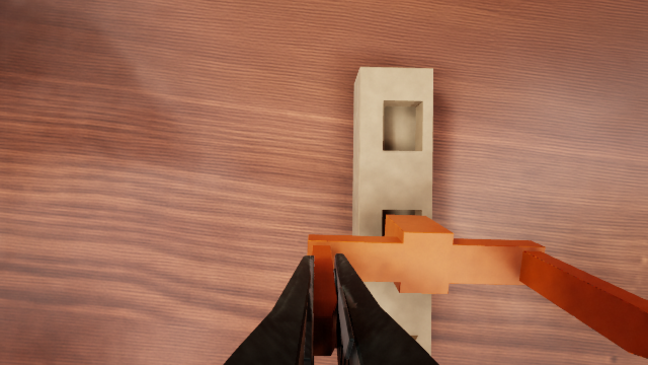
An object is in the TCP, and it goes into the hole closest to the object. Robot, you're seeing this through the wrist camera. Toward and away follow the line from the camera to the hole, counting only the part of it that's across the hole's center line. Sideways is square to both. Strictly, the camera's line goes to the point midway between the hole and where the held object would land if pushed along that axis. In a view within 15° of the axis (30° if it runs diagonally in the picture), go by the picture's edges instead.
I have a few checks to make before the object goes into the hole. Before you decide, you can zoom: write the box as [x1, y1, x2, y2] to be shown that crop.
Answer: [360, 165, 560, 365]
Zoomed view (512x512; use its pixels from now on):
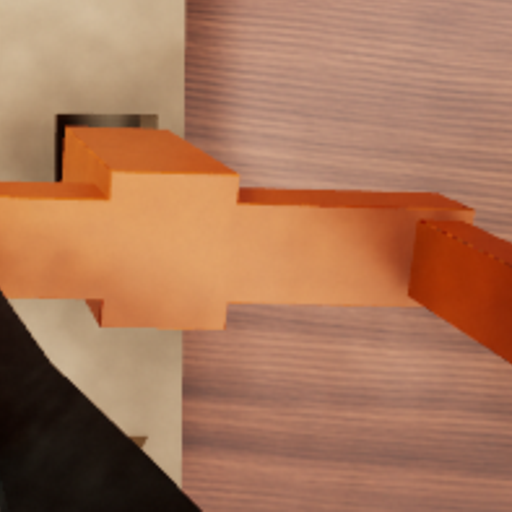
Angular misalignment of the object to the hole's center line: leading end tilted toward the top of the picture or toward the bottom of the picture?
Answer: Up
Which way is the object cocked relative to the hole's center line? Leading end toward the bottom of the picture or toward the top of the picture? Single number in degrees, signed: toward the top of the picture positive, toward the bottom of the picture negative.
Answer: 7
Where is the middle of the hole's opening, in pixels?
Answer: (106, 179)
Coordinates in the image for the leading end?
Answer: (111, 191)
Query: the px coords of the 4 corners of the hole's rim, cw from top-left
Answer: (55, 113), (158, 114), (157, 244), (54, 244)
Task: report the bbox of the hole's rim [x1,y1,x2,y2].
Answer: [54, 113, 158, 244]
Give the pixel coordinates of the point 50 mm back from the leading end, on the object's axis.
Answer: (225, 311)
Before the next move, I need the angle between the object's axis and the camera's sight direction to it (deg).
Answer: 26°
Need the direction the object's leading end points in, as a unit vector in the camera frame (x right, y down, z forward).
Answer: [-0.02, -0.12, 0.99]
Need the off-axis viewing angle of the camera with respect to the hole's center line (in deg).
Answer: 20°
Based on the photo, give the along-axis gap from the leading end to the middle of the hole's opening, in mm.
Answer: 6.8 mm
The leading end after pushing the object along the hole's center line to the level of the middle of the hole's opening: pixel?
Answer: (102, 184)
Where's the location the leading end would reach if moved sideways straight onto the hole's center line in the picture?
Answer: (116, 185)
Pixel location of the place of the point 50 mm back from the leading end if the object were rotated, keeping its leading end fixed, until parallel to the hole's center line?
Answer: (227, 264)
